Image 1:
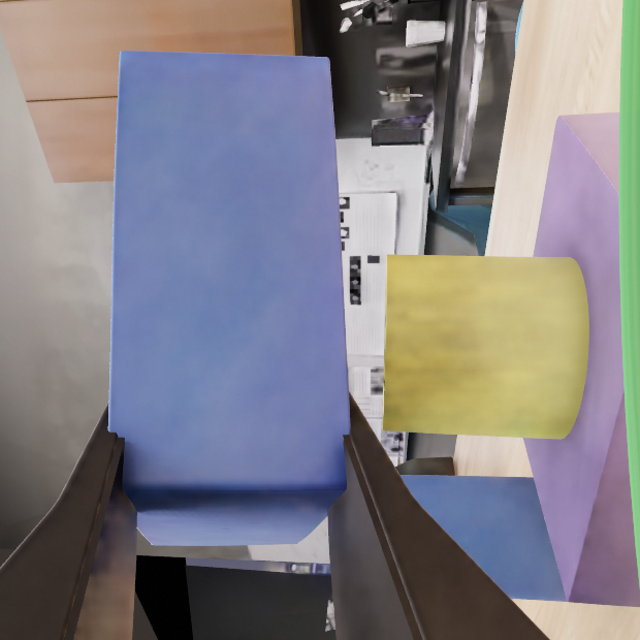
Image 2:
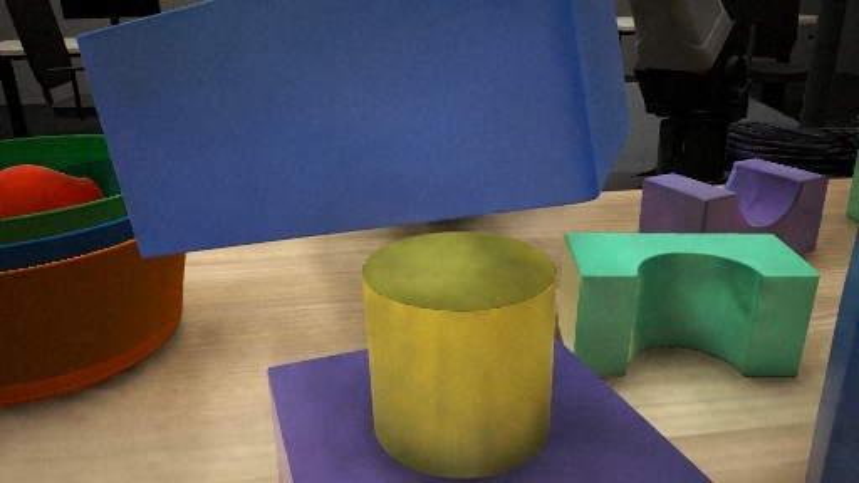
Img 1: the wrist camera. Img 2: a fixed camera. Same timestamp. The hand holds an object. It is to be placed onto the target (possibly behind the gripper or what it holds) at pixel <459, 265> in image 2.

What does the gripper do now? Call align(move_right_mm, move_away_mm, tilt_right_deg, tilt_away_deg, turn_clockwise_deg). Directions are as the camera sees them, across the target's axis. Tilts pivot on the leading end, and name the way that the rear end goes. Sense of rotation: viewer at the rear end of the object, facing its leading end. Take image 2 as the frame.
align(7.0, -5.6, 10, -8, 0)
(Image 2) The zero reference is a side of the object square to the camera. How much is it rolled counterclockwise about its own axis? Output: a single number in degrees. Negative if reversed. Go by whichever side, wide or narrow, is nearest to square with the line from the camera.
-21
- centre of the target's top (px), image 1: (383, 343)
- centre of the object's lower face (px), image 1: (311, 343)
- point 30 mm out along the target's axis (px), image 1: (249, 344)
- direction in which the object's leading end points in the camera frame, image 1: [1.00, -0.01, 0.07]
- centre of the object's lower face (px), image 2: (422, 184)
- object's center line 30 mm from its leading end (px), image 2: (391, 28)
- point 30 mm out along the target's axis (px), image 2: (459, 113)
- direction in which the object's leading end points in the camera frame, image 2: [0.19, 0.96, 0.22]
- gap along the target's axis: 15 mm
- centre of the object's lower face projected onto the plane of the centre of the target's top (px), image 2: (424, 255)
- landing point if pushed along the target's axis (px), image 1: (384, 343)
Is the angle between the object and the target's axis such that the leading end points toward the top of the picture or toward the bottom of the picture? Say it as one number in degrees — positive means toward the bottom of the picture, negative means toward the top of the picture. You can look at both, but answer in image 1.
0
